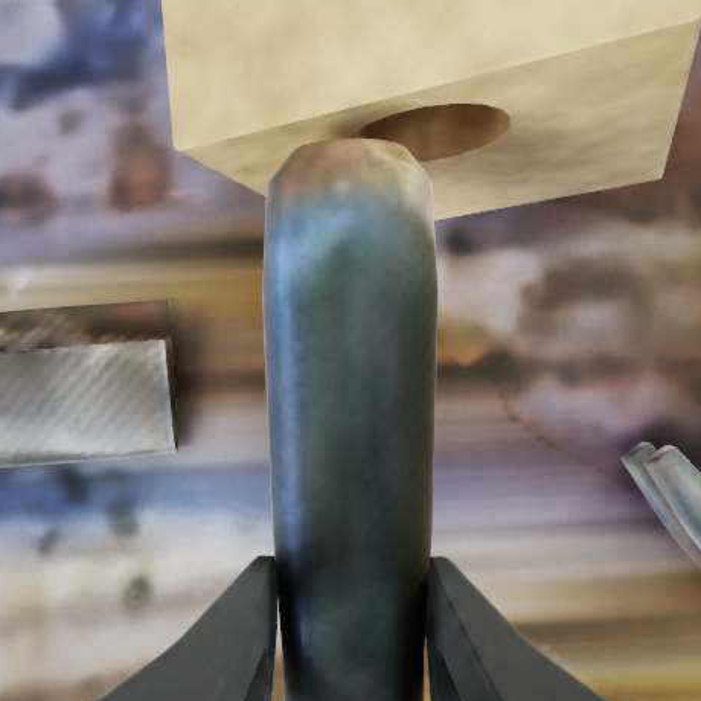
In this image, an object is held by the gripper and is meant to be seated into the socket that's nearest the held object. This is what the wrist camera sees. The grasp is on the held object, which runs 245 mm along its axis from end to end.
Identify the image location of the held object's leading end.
(348, 153)

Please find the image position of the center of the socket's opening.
(427, 136)

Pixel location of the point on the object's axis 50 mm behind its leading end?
(351, 464)

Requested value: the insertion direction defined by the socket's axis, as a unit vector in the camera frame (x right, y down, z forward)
[-0.09, -1.00, 0.03]

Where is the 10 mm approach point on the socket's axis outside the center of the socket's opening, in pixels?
(432, 191)

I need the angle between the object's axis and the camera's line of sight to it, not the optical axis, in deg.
75°

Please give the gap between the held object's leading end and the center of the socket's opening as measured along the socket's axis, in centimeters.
0.65 cm

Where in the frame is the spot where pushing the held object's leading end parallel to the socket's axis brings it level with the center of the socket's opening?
(344, 113)

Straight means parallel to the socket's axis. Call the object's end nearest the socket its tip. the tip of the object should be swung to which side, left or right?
left

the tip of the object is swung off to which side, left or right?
right

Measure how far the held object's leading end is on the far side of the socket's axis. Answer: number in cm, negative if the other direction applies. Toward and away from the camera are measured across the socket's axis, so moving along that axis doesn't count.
-1.39

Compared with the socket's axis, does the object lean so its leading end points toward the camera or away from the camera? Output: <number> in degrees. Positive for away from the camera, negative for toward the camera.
-5

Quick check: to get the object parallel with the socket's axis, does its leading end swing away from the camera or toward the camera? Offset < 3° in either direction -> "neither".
Away
